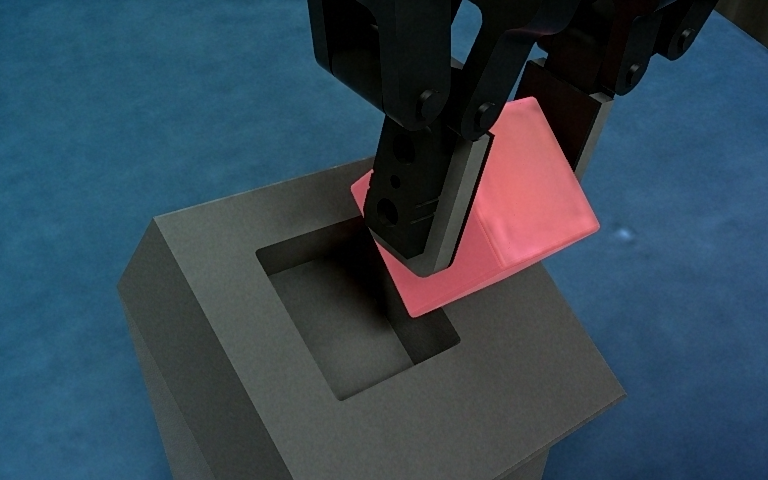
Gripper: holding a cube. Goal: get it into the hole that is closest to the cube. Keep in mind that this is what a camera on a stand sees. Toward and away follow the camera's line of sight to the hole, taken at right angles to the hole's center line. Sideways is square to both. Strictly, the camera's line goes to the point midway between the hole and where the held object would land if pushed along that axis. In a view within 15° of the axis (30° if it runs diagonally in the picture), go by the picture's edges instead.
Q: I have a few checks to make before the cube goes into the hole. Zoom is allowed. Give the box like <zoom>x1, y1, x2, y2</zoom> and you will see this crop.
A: <zoom>170, 20, 630, 480</zoom>
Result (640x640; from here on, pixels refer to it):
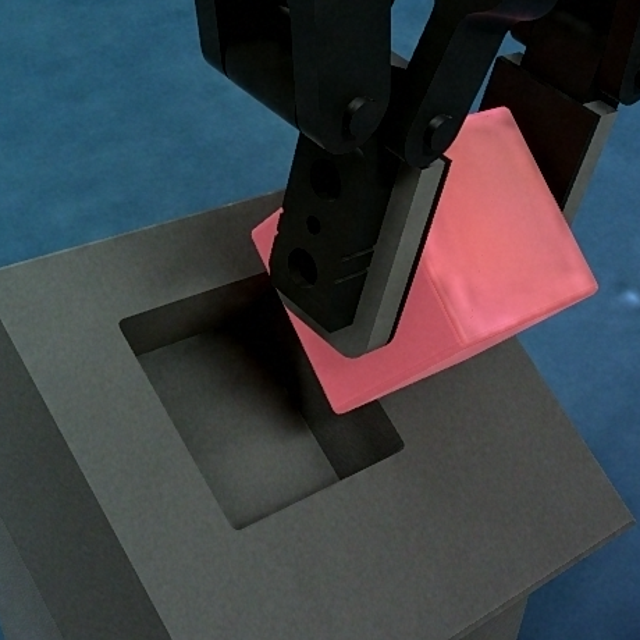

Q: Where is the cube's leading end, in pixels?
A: [361, 298]

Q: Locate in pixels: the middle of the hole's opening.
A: [266, 386]

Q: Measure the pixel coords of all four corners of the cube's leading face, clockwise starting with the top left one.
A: [246, 232], [386, 191], [467, 359], [333, 417]

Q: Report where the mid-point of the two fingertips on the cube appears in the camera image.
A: [423, 262]

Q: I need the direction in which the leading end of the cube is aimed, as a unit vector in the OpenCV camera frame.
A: [-0.54, 0.36, 0.76]

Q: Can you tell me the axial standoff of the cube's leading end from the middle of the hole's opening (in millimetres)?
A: 3.6

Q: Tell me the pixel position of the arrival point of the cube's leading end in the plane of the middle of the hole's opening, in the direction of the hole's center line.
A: [351, 308]

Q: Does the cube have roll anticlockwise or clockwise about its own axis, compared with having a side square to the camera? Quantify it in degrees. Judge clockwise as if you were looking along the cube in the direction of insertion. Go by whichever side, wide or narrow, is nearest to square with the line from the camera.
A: 9 deg clockwise

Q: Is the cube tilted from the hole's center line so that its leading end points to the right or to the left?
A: Left

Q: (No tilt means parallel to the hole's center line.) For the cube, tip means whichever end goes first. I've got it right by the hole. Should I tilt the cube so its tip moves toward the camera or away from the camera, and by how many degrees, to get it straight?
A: Tip toward the camera, 2°

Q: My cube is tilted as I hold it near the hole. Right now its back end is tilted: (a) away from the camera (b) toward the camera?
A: b

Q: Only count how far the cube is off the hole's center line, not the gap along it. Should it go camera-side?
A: Yes.
